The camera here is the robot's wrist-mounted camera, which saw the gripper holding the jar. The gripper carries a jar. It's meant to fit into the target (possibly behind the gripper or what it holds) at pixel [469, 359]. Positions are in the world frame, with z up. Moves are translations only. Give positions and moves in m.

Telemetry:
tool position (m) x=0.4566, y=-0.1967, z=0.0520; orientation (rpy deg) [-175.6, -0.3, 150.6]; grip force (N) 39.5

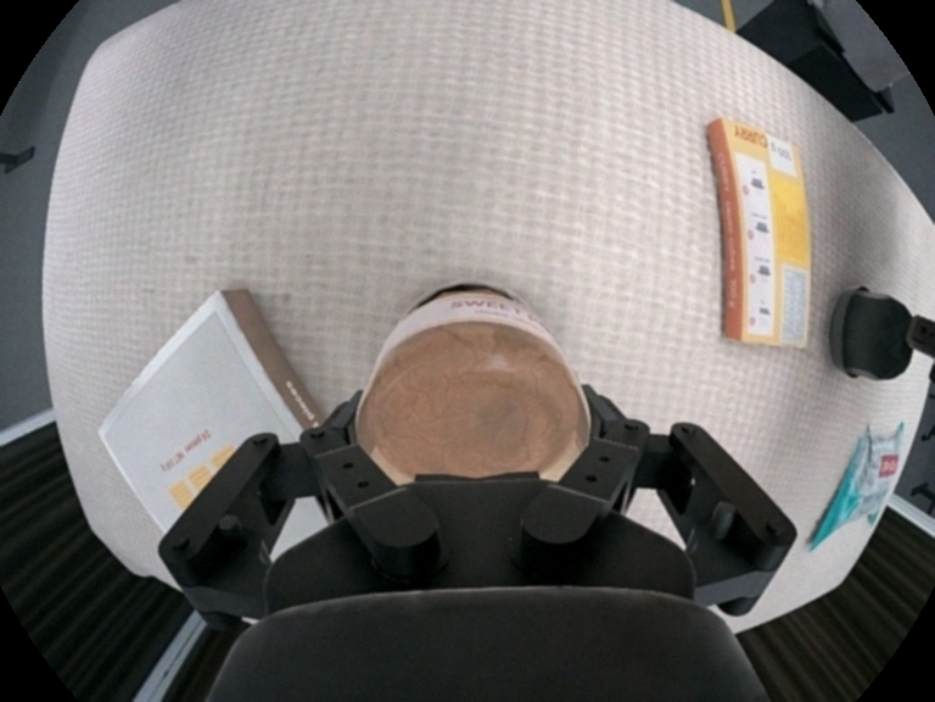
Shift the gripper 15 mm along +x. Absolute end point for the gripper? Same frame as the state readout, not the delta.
x=0.4716, y=-0.1967, z=0.0520
